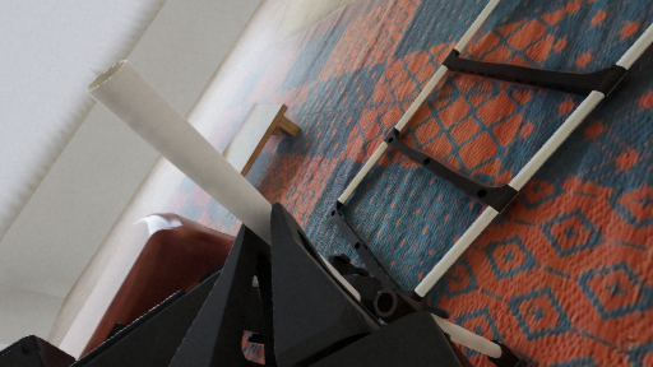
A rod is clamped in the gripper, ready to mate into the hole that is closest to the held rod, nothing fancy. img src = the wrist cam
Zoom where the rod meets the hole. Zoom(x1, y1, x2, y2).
zoom(310, 237, 440, 367)
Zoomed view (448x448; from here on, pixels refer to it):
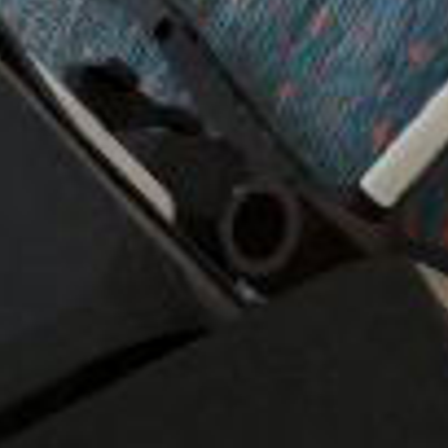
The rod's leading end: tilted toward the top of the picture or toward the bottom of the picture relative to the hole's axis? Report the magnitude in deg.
Down, 10 degrees
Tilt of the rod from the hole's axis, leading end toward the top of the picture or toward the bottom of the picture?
Down
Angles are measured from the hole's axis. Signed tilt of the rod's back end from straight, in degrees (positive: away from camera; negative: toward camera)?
-17°
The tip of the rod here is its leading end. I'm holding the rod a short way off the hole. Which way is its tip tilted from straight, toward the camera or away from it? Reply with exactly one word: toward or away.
away
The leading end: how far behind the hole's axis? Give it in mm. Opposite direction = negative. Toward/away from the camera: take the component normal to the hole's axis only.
6.3
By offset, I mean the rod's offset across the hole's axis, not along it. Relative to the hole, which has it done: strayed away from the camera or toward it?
away
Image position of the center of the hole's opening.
(259, 225)
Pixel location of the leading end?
(140, 215)
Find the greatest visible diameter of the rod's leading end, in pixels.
72 px
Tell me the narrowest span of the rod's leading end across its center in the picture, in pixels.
63 px
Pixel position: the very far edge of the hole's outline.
(234, 215)
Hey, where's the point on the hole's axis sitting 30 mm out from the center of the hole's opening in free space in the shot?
(162, 182)
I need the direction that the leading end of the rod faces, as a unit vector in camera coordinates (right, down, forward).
[0.42, 0.60, 0.68]
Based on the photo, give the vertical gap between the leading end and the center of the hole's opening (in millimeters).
26.1 mm
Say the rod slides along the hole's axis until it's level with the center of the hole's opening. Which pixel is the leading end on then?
(224, 250)
